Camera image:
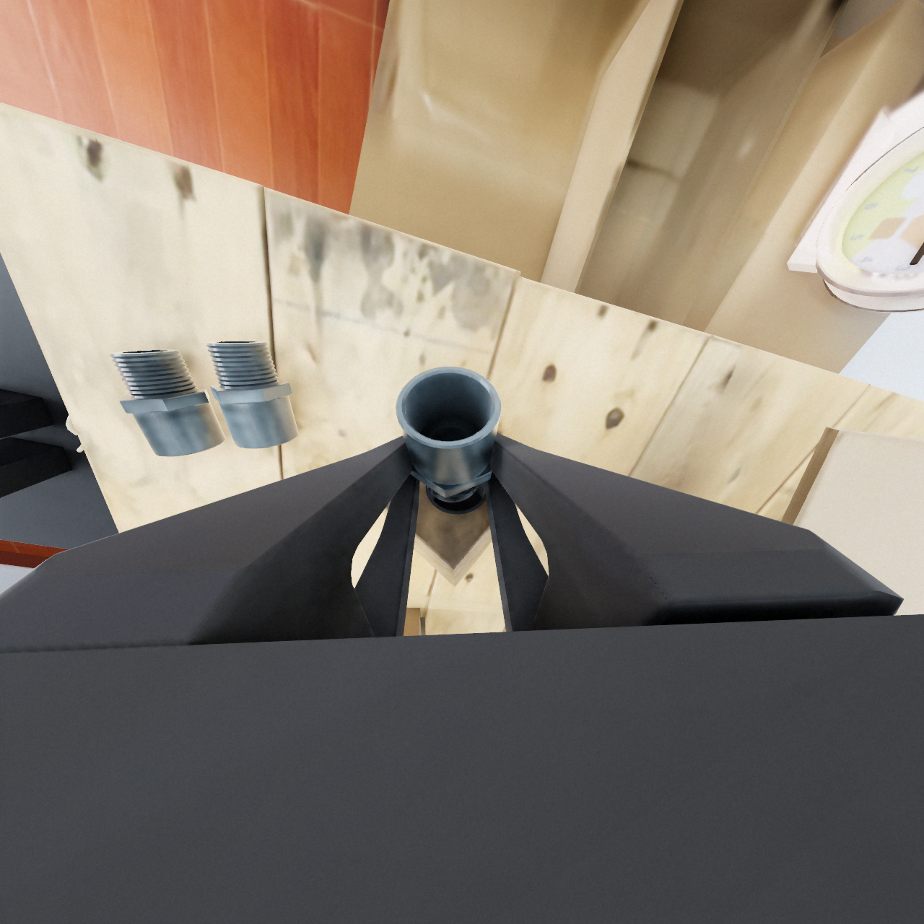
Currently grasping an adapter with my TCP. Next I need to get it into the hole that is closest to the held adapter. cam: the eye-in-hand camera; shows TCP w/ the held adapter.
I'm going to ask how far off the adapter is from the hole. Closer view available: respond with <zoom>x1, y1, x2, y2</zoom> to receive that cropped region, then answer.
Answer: <zoom>350, 360, 580, 590</zoom>
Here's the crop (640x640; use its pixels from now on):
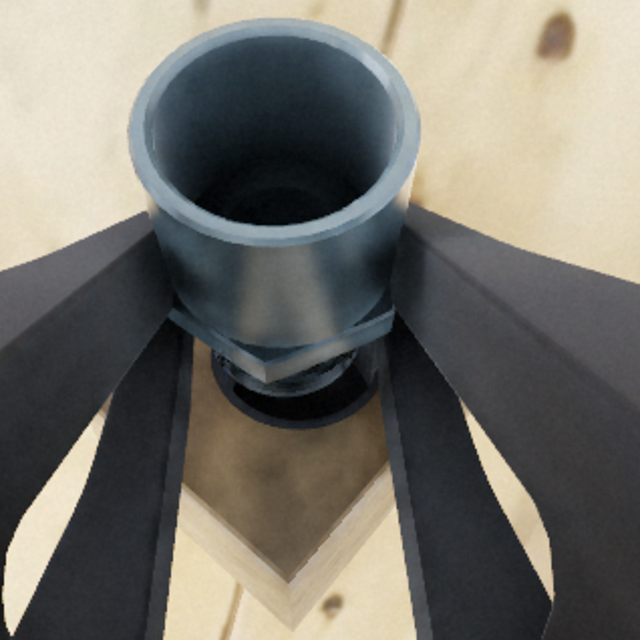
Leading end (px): (286, 327)
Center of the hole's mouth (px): (299, 349)
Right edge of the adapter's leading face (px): (361, 324)
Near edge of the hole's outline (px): (302, 420)
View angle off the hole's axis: 34 deg
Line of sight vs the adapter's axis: 25 deg
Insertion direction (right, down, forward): [0.00, 0.62, 0.78]
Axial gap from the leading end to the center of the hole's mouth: 5.4 mm
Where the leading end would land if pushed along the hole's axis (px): (287, 349)
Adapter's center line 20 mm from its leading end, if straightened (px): (281, 226)
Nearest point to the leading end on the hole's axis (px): (299, 327)

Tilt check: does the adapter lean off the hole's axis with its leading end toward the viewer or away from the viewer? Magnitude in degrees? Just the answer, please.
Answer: Away, 10 deg

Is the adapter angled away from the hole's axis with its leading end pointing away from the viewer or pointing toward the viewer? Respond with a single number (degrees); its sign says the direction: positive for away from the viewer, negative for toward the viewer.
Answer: 10

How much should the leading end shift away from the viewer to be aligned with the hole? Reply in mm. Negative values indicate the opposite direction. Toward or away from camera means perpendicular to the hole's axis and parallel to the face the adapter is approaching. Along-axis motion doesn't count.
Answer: -0.1

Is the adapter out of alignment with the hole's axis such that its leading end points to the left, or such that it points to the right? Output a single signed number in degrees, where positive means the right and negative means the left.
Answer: 0
